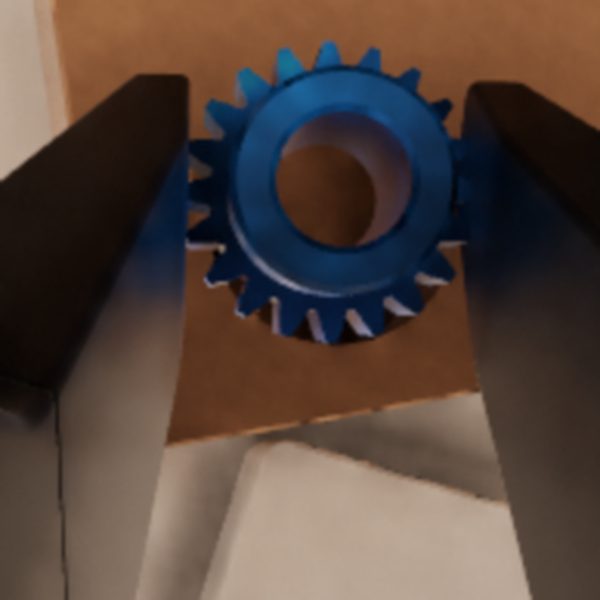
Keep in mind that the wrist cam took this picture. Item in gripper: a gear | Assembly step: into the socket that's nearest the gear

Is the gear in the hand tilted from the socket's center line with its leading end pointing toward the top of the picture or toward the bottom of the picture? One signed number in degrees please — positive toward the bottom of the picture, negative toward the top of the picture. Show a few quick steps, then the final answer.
Leading end at (319, 201)
20 mm back along its center line: (343, 178)
If it were straight, that would be at (375, 150)
The difference has a component of 28.3 px toward the bottom of the picture
At about 14.78 px/mm, that's 28.3 / 14.78 = 1.9 mm
Its back end leans asin(1.9 / 20) = 5° that way, so its leading end points toward the top of the picture
=> -5
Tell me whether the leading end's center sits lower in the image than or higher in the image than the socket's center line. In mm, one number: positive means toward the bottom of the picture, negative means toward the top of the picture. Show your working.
Leading end at (319, 201), socket at (334, 217)
Gap along the axis ≈ 23.9 mm
Pushed straight in, it lands at (272, 244)
Its miss has a component of 27.4 px toward the bottom of the picture
Scale that way ≈ 10.39 px/mm
Offset = 27.4 / 10.39 = 2.6 mm
=> +2.6
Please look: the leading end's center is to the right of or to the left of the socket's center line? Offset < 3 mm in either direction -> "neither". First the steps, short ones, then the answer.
Leading end at (319, 201), socket at (334, 217)
Gap along the axis ≈ 23.9 mm
Pushed straight in, it lands at (272, 244)
Its miss has a component of 63.0 px to the left
Scale that way ≈ 10.35 px/mm
Offset = 63.0 / 10.35 = 6.1 mm
=> left
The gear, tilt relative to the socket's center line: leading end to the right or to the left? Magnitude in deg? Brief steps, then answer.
Leading end at (319, 201)
20 mm back along its center line: (343, 178)
If it were straight, that would be at (375, 150)
The difference has a component of 32.0 px to the left
At about 14.7 px/mm, that's 32.0 / 14.7 = 2.2 mm
Its back end leans asin(2.2 / 20) = 6° that way, so its leading end points to the right
=> right, 6°
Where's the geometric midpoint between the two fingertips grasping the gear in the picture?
(307, 143)
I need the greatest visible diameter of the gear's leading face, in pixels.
276 px
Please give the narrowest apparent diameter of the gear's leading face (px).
272 px
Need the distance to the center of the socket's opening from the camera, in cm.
14.5 cm
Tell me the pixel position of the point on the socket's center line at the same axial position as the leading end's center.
(393, 170)
